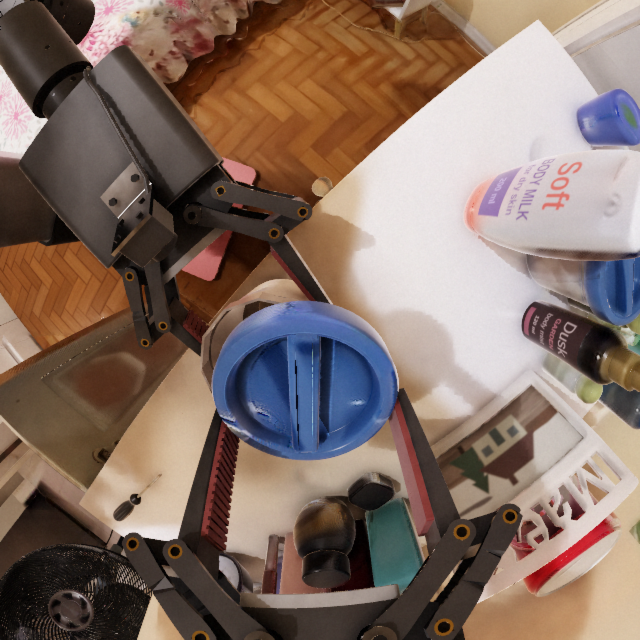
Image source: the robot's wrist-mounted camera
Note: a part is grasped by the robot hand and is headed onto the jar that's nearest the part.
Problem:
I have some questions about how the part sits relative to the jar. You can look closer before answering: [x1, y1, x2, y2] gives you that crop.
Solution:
[100, 140, 460, 500]
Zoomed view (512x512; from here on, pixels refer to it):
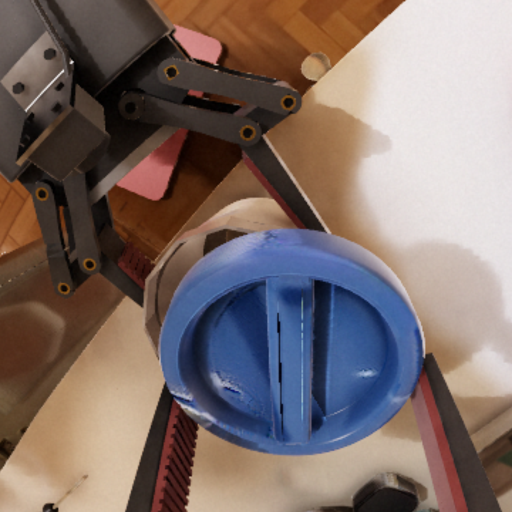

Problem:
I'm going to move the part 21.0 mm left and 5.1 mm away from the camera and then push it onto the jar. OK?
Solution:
Not yet. Swing the part's rear end 3 degrees left and 9 degrees toward the camera, pivoting on its leading end. Then make that move, and guide it straight on.
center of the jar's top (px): x=236, y=323
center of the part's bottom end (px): x=290, y=341
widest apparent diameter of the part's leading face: 244 px
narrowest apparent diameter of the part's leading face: 197 px
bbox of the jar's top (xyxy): [141, 226, 335, 403]
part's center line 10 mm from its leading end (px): x=290, y=359
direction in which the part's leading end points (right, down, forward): [-0.04, -0.44, 0.90]
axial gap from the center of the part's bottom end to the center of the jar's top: 15.8 mm
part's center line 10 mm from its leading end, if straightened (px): x=290, y=355
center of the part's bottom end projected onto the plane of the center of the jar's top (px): x=291, y=322
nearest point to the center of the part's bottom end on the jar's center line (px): x=230, y=342
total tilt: 9 degrees
